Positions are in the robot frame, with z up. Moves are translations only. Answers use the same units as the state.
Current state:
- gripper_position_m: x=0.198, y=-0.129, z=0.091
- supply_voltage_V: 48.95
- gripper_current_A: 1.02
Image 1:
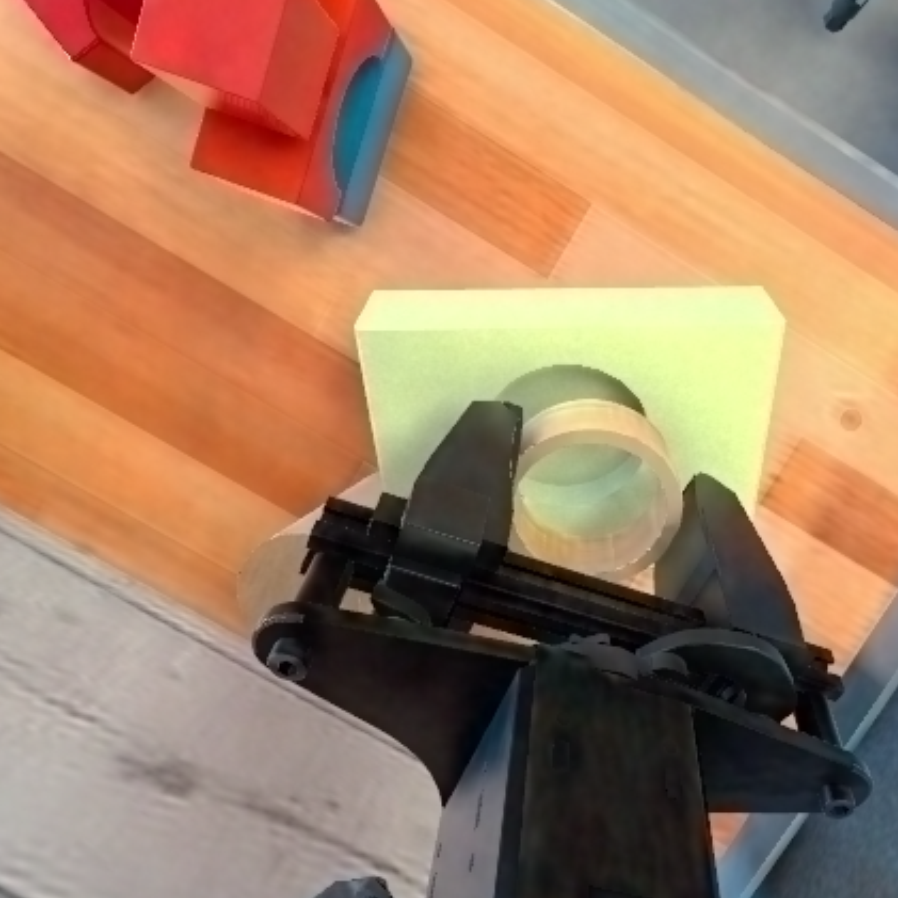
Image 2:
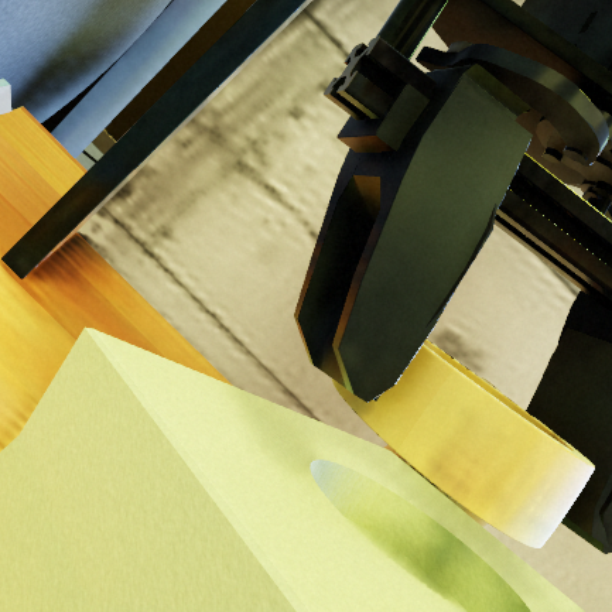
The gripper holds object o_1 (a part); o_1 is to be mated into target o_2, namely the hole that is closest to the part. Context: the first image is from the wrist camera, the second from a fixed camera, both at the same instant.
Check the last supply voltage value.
48.95 V

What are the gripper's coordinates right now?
x=0.198, y=-0.129, z=0.091
